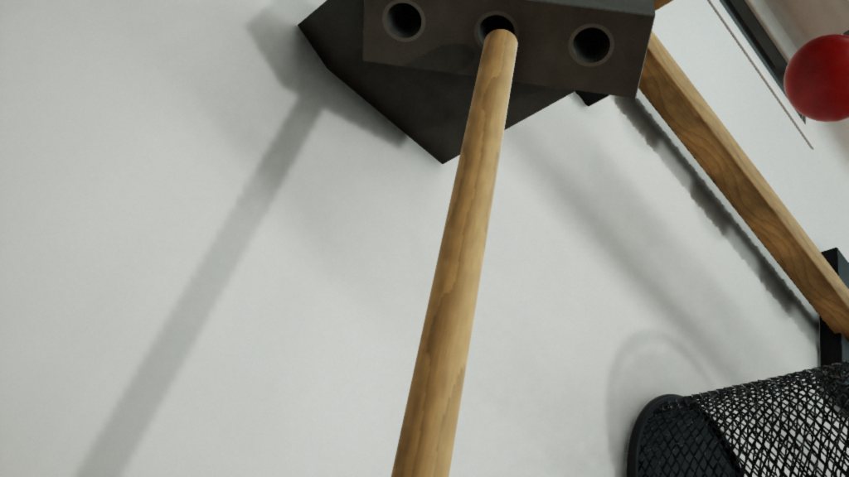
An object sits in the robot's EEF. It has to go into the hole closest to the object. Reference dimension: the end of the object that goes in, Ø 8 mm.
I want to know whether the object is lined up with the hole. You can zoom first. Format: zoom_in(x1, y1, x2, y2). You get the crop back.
zoom_in(460, 0, 580, 120)
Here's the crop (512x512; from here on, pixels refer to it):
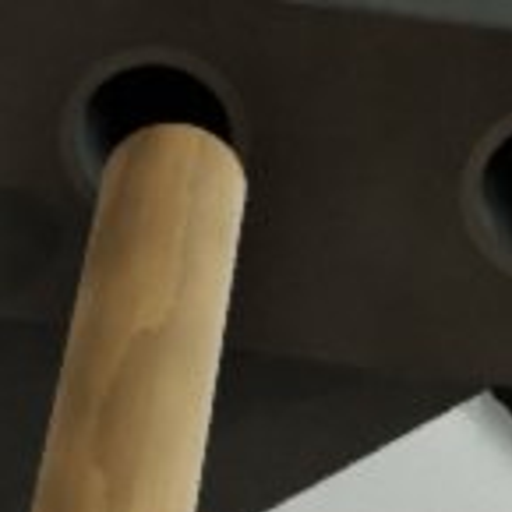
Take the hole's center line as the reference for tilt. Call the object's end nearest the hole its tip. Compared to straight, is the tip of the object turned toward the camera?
Yes
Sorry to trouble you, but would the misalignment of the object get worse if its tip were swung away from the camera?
No
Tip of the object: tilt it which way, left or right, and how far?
3° to the right
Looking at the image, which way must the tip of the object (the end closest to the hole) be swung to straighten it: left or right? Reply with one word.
right
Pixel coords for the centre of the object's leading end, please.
(175, 175)
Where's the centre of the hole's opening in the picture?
(154, 140)
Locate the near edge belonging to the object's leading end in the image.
(194, 114)
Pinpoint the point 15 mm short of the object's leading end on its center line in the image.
(148, 323)
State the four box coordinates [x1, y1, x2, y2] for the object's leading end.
[105, 112, 246, 237]
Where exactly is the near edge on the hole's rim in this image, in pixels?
(175, 67)
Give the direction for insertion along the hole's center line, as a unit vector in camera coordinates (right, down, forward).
[0.18, -0.56, 0.81]
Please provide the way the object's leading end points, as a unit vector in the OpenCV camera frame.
[0.16, -0.69, 0.71]
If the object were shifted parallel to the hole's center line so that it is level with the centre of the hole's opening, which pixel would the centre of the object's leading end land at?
(184, 145)
